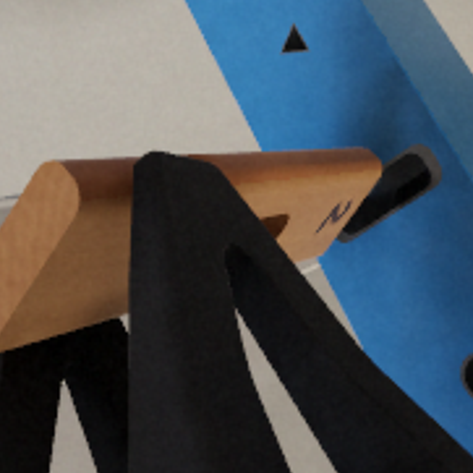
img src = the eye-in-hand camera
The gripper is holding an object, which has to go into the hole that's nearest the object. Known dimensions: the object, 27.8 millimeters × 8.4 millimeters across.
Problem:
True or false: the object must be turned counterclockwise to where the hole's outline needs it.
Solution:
False
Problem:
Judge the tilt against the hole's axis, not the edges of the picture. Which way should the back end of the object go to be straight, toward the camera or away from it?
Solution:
Away from the camera, by 4°.
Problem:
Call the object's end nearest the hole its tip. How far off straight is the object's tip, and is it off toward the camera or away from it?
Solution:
4°, away from the camera
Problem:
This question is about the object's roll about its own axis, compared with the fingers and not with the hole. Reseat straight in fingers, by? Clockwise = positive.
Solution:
+21°
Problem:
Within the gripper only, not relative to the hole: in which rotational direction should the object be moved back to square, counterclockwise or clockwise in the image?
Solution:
Clockwise
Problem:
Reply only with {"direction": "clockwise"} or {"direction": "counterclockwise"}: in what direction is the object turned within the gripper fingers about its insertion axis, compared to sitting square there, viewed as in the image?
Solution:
{"direction": "counterclockwise"}
